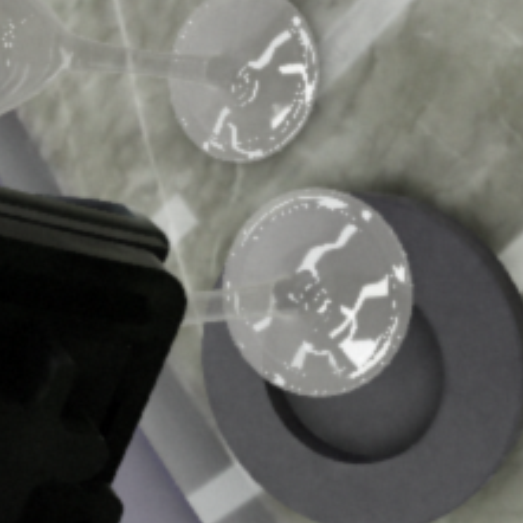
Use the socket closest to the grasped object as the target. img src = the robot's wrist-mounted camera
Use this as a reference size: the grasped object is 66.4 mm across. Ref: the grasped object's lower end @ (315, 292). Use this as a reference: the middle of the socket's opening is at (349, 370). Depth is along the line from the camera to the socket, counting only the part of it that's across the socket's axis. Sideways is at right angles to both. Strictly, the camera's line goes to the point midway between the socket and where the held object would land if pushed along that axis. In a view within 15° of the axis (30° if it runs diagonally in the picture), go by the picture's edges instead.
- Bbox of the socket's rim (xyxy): [262, 272, 444, 463]
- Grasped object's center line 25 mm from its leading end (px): (274, 298)
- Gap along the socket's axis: 23 mm
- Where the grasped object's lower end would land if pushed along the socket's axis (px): (347, 282)
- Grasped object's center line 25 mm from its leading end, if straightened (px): (273, 304)

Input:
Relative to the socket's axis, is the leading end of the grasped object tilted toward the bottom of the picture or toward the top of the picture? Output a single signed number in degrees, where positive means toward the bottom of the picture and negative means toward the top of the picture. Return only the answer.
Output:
4

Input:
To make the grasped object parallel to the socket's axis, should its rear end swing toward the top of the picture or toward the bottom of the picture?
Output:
Down

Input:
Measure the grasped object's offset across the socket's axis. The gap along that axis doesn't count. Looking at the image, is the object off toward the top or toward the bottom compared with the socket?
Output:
It's off toward the top of the image.

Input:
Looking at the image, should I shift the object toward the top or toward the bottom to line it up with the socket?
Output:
Shift it toward the bottom of the image.
